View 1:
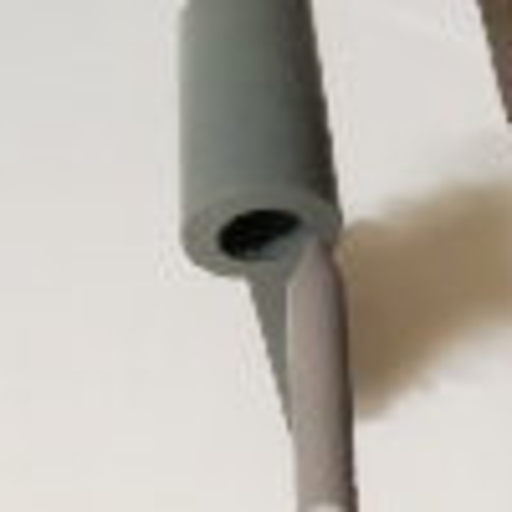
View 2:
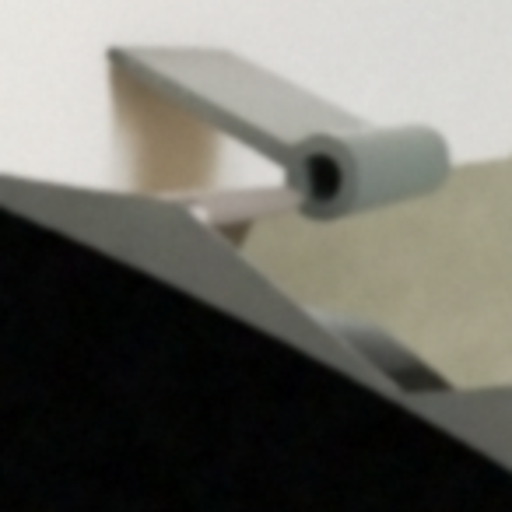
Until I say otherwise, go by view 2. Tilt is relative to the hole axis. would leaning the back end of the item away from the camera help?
yes
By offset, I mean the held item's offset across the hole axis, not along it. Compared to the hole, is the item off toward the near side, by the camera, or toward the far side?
Toward the far side, 5.1 mm.
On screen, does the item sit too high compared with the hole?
No
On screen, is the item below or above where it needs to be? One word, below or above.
below
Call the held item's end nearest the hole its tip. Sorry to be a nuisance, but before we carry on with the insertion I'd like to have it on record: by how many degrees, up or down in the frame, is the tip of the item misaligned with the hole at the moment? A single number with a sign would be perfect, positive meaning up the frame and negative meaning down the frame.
-3°
